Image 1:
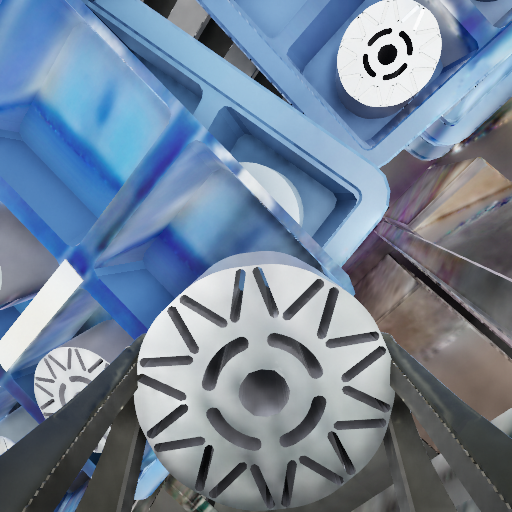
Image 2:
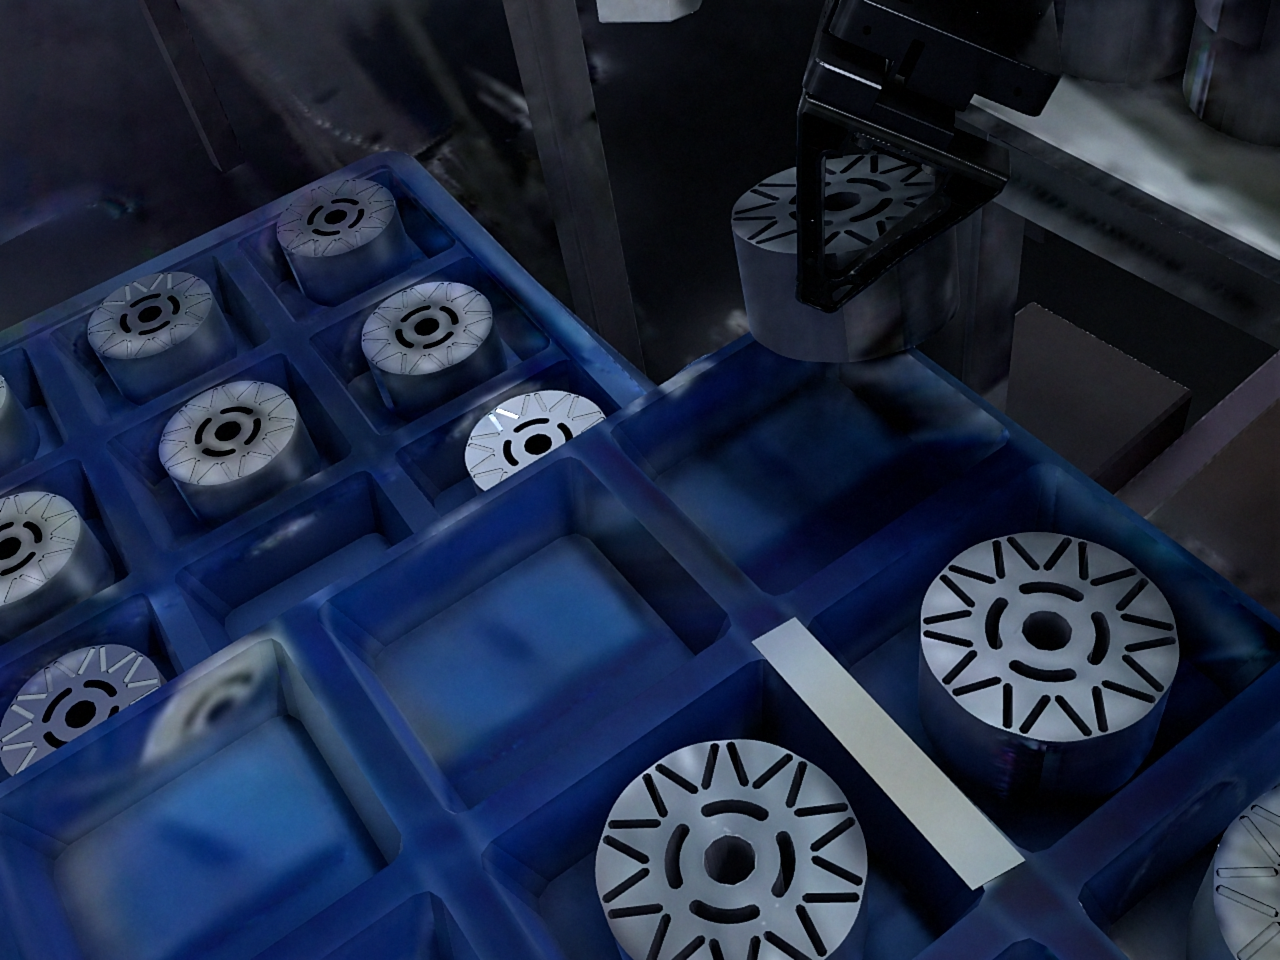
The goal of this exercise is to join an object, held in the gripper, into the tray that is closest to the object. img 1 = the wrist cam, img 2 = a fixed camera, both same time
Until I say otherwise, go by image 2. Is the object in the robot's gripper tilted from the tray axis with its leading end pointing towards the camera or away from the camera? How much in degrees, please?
towards, 13°
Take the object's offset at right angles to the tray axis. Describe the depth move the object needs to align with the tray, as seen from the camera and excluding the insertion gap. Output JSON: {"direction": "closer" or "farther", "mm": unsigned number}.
{"direction": "closer", "mm": 33.5}
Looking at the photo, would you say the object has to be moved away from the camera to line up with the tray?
No
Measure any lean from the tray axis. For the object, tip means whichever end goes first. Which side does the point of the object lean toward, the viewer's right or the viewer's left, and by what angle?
The viewer's right, 4°
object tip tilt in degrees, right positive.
4
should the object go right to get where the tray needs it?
no
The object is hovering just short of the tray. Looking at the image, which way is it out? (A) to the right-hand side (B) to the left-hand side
A
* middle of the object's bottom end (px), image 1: [261, 338]
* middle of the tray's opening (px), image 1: [207, 280]
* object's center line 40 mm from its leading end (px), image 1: [264, 392]
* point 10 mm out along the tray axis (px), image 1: [200, 286]
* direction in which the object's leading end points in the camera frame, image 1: [0.00, -0.11, 0.99]
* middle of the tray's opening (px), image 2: [804, 434]
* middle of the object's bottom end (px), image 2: [852, 306]
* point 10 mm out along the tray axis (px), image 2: [803, 415]
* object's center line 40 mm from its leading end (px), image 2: [840, 202]
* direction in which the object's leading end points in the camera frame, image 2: [0.19, 0.80, 0.57]
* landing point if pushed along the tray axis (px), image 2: [853, 364]
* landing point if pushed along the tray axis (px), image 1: [273, 311]
